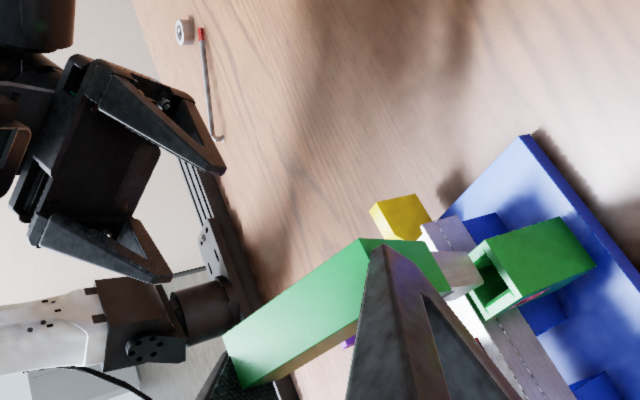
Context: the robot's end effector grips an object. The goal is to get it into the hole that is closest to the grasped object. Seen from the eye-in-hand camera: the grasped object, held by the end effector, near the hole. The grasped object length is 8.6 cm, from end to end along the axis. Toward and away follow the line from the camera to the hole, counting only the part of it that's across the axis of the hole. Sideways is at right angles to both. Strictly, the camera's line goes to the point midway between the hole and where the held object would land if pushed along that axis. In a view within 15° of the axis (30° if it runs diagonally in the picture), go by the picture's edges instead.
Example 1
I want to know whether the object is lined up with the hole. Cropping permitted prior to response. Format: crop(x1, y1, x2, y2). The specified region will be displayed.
crop(360, 200, 530, 370)
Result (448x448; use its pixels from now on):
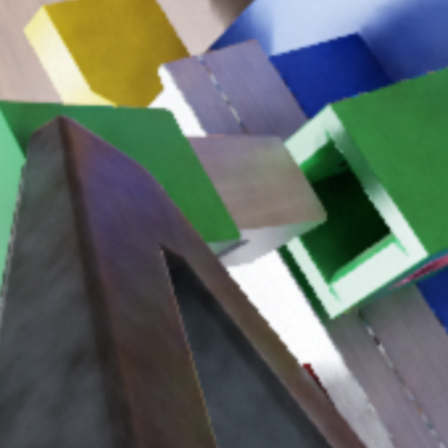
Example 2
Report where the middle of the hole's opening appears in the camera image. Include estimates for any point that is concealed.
(330, 213)
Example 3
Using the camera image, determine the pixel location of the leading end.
(278, 198)
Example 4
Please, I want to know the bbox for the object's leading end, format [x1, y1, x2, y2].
[228, 146, 330, 251]
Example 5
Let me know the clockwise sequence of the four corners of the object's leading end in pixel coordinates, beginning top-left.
(228, 183), (290, 146), (330, 214), (266, 251)
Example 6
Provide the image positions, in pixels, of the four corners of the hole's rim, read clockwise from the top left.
(272, 191), (331, 142), (393, 237), (328, 283)
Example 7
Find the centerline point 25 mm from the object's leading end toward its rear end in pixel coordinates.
(211, 204)
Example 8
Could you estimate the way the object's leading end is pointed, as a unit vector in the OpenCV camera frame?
[0.60, 0.09, 0.80]
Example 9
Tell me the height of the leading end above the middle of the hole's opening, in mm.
8.2
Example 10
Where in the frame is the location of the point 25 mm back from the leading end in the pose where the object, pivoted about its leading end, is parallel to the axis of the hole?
(156, 242)
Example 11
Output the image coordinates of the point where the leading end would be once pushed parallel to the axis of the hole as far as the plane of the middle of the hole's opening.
(314, 185)
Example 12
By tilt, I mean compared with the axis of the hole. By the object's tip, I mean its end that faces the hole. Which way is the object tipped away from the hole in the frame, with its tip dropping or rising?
dropping
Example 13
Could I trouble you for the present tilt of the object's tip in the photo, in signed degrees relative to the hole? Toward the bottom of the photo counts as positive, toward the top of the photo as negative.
+5°
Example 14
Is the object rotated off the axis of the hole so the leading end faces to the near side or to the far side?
Far side
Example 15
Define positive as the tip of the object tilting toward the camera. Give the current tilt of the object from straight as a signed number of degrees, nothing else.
-26
